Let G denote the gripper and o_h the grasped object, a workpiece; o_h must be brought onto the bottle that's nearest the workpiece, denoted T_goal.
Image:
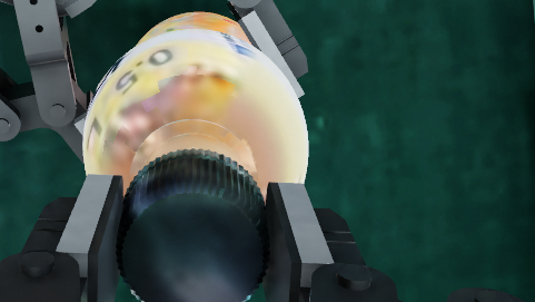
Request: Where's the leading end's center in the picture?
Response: [193, 215]
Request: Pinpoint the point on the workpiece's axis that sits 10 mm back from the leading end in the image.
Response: [193, 239]
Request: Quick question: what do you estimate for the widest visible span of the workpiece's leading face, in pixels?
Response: 145 px
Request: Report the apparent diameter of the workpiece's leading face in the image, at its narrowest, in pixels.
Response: 130 px
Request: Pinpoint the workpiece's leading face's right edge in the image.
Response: [265, 218]
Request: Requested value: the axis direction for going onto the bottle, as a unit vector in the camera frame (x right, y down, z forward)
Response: [0.01, -0.12, 0.99]
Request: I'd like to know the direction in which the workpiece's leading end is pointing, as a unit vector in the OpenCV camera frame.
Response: [0.01, -0.28, 0.96]
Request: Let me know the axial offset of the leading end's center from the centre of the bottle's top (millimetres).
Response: 7.4 mm
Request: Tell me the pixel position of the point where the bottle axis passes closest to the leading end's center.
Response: [192, 214]
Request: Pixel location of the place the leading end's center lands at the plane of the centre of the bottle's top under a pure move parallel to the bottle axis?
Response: [194, 205]
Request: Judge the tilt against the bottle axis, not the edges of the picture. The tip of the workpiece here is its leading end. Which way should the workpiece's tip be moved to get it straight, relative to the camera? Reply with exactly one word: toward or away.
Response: away
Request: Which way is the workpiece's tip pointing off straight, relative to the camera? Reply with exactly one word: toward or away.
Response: toward
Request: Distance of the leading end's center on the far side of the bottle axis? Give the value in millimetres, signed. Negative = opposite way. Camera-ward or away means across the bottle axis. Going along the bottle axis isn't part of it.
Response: 0.3
